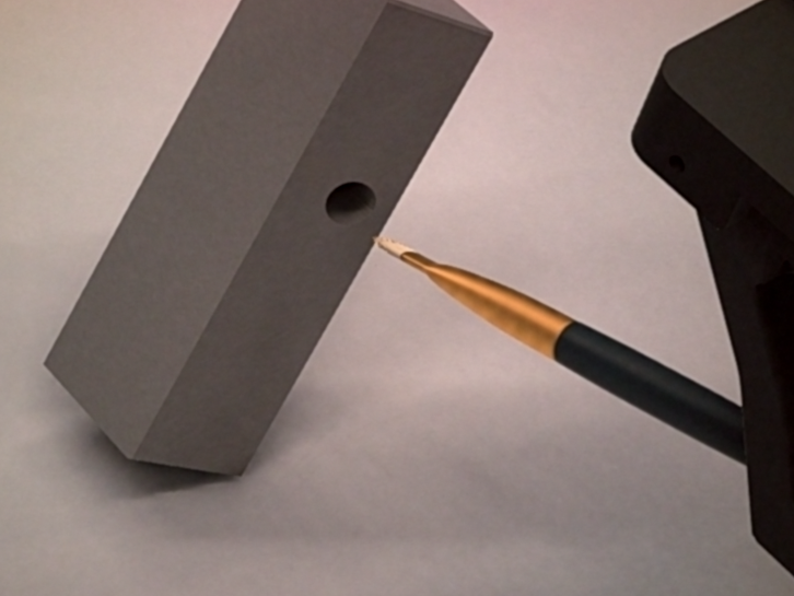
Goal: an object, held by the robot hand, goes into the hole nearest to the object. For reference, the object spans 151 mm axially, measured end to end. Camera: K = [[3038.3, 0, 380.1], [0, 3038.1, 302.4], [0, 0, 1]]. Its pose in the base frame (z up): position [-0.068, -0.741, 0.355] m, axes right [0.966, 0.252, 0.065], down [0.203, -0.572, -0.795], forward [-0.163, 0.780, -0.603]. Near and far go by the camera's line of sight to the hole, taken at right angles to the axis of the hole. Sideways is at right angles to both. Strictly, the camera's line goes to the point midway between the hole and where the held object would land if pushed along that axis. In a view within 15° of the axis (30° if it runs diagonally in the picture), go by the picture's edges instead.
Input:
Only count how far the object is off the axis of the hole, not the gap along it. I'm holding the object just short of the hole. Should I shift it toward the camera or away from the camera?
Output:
I should shift it away from the camera.

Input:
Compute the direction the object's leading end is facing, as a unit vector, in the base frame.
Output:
[-0.87, 0.49, -0.07]

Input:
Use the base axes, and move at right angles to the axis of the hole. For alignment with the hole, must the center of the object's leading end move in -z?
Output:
yes

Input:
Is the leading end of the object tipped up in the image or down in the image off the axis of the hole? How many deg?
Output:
11.9 degrees down

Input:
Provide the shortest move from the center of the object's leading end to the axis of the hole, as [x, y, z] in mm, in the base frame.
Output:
[2.4, 2.7, -2.0]

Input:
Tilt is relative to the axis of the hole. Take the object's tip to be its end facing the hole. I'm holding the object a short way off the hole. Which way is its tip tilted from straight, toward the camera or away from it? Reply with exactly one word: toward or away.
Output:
toward

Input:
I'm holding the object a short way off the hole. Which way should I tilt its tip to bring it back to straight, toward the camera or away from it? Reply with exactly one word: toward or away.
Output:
away

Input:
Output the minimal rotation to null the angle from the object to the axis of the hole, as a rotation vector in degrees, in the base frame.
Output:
[3, 3, -12]

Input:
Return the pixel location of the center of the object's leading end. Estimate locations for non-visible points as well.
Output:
(376, 239)

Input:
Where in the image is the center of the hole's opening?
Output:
(350, 203)

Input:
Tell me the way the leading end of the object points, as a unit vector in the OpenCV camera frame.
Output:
[-0.72, -0.40, 0.56]

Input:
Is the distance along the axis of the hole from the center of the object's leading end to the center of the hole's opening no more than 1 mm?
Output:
no

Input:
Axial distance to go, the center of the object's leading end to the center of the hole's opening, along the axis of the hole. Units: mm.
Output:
13.1 mm

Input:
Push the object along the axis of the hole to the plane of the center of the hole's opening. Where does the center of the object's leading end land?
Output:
(334, 199)
